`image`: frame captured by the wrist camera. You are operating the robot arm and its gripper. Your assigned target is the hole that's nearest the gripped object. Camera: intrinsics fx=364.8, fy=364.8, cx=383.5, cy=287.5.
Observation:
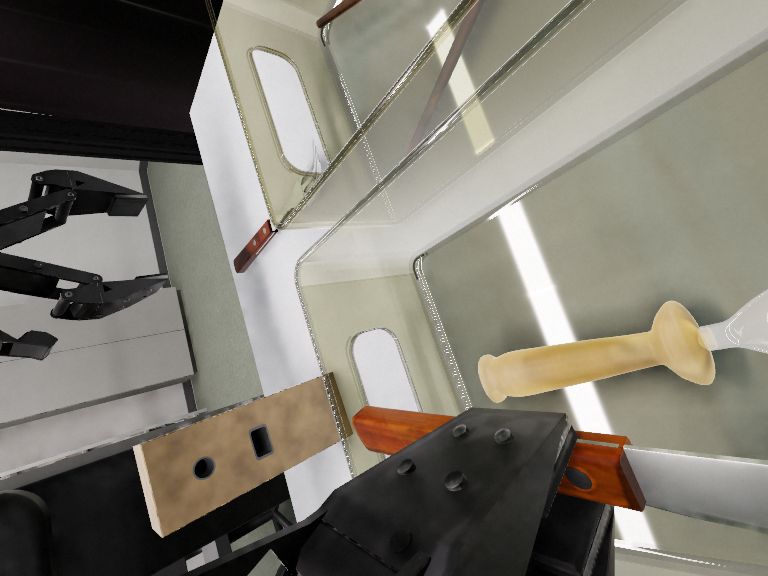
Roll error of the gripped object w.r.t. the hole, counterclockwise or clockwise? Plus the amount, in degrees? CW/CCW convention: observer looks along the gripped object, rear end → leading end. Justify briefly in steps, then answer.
Across its leading end, its midline runs from (357, 435) to (374, 419)
Matched to the hole, that would run from (356, 432) to (375, 422)
So it's rolled about 16° counterclockwise
Answer: 16° counterclockwise
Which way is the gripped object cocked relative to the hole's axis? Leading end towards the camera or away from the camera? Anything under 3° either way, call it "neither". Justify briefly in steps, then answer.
Leading end at (365, 427)
50 mm back along its center line: (457, 443)
If it were straight, that would be at (457, 416)
The difference has a component of 3.2 px towards the camera
At about 2.24 px/mm, that's 3.2 / 2.24 = 1.4 mm
Its rear end leans asin(1.4 / 50) = 2° that way, so its leading end points away from the camera
Answer: neither
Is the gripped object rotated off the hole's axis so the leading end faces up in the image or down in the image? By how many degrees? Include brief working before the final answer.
Leading end at (365, 427)
50 mm back along its center line: (457, 443)
If it were straight, that would be at (457, 416)
The difference has a component of 26.8 px down in the image
At about 3.57 px/mm, that's 26.8 / 3.57 = 7.5 mm
Its rear end leans asin(7.5 / 50) = 9° that way, so its leading end points up in the image
Answer: 9° up
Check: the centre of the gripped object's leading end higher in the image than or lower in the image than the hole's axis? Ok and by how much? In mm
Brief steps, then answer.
Leading end at (365, 427), hole at (261, 441)
Gap along the axis ≈ 124.7 mm
Pushed straight in, it lands at (258, 440)
Its miss has a component of 1.3 px up in the image
Scale that way ≈ 1.65 px/mm
Offset = 1.3 / 1.65 = 0.8 mm
Answer: 0.8 mm higher
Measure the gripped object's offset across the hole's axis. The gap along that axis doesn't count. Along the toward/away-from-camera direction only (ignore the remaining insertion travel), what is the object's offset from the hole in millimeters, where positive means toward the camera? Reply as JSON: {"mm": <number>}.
{"mm": 2.0}
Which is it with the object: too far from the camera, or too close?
Too close to the camera, 2.0 mm.
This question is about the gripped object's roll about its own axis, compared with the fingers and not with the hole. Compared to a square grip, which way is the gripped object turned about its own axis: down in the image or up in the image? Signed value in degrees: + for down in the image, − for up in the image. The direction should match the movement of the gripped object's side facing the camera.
-4
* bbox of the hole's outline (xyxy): [249, 425, 272, 458]
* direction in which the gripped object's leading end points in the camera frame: [-0.59, 0.21, 0.78]
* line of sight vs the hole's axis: 20°
